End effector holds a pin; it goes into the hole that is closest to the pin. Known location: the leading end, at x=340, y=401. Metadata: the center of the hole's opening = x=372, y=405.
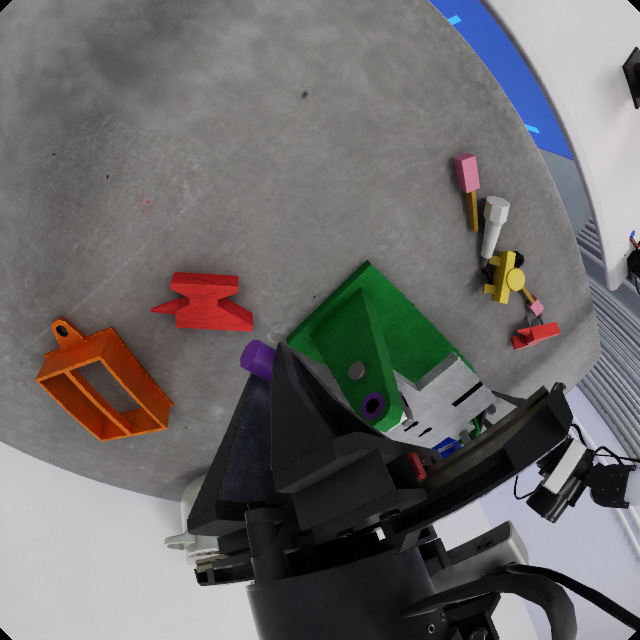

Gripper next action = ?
Swing the pin's back end 2 deg down in the image, pivoting on its leading end. Move the pin 5.5 mm up in the image and 2.7 mm farther from the camera. Then push it straight in.

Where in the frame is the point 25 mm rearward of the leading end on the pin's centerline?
x=308, y=385

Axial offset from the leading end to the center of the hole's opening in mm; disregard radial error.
29.6 mm

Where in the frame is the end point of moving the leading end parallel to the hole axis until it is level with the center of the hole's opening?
x=371, y=415

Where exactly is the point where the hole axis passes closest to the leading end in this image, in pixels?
x=341, y=391

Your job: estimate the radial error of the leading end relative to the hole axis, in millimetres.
6.1
